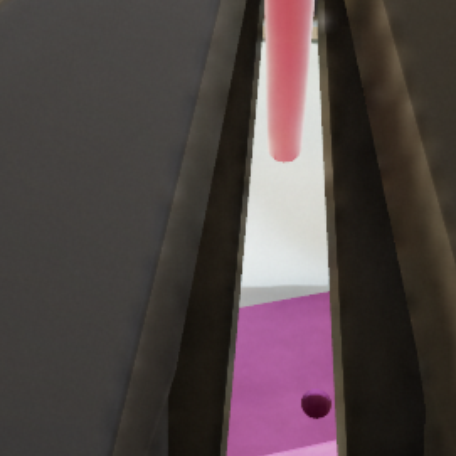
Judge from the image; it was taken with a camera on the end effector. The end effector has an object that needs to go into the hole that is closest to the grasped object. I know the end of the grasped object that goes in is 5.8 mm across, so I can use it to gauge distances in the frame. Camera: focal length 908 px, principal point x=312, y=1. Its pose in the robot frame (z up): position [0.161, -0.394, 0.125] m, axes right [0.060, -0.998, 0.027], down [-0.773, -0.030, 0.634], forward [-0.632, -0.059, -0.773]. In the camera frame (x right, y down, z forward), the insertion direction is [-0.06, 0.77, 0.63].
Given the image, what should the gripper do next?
Tilt the object's back end 16.9 degrees further from the camera, pivoting on its leading end. Shift the object 9.9 mm to the right and 1.4 mm nearer to the camera. Then slide it straight in.
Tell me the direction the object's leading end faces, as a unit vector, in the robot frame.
[-0.96, -0.03, -0.29]
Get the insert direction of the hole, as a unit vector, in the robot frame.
[-1.00, 0.00, 0.00]
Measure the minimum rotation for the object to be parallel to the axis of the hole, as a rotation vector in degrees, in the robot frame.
[0, 17, -1]
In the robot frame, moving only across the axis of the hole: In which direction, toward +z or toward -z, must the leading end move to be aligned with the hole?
+z
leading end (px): x=284, y=148
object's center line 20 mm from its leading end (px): x=286, y=88
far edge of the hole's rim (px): x=317, y=388
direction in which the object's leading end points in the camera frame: [-0.04, 0.56, 0.83]
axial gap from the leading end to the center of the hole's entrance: 76.4 mm
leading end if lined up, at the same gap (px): x=347, y=161
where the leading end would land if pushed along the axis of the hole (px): x=269, y=392
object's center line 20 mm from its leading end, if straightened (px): x=290, y=55
